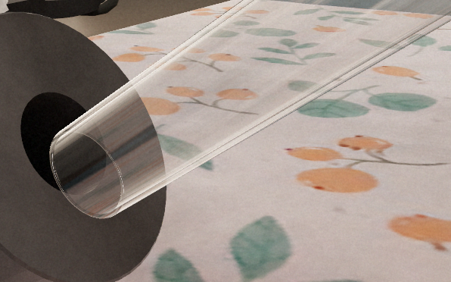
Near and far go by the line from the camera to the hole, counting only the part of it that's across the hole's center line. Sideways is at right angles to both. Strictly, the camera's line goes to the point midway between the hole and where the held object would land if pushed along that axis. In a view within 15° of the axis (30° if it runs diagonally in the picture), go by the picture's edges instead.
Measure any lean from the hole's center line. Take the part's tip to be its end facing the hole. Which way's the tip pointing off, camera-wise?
Toward the camera.
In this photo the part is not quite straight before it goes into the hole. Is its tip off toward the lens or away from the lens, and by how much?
Toward the lens, 5°
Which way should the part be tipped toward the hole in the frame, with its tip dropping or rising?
rising
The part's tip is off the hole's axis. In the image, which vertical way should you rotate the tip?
Up
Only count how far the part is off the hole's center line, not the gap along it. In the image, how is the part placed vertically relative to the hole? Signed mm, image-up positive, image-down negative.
-7.3 mm
